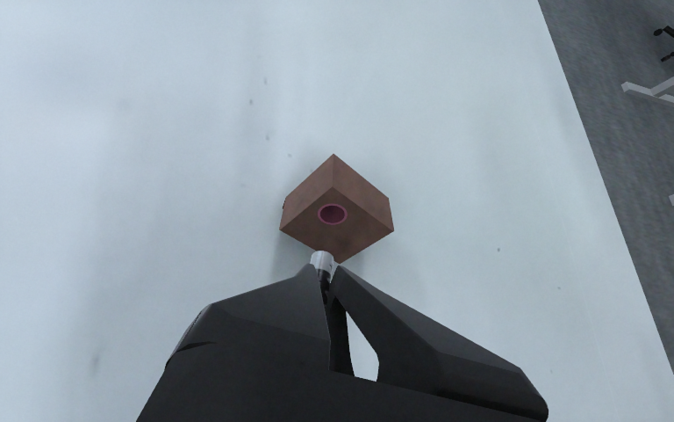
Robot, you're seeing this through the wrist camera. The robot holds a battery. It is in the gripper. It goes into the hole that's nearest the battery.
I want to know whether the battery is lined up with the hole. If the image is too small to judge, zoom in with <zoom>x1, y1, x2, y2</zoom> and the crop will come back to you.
<zoom>280, 200, 390, 310</zoom>
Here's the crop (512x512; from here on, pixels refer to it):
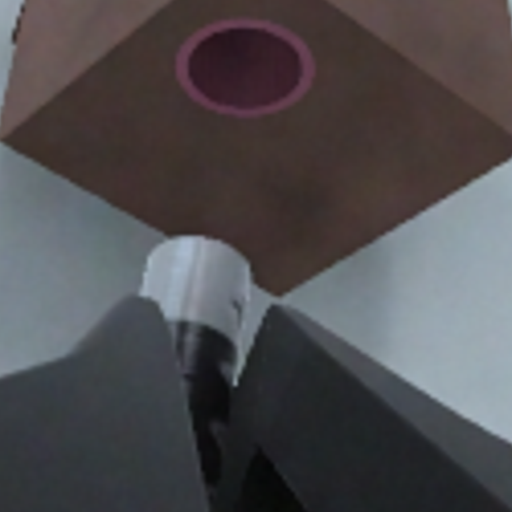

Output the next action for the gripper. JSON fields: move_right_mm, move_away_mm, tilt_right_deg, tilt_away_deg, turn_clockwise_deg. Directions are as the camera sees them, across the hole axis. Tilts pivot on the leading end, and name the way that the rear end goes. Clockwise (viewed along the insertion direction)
{"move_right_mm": 3.5, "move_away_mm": -5.8, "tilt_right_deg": 6, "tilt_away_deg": 0, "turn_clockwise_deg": 0}
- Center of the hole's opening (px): (245, 69)
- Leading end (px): (201, 260)
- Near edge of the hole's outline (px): (247, 27)
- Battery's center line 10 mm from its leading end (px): (185, 345)
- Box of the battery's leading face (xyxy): [150, 228, 252, 291]
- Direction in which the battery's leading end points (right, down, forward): [0.11, -0.69, 0.72]
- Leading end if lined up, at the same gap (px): (239, 225)
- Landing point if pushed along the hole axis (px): (210, 104)
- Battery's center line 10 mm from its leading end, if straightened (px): (196, 346)
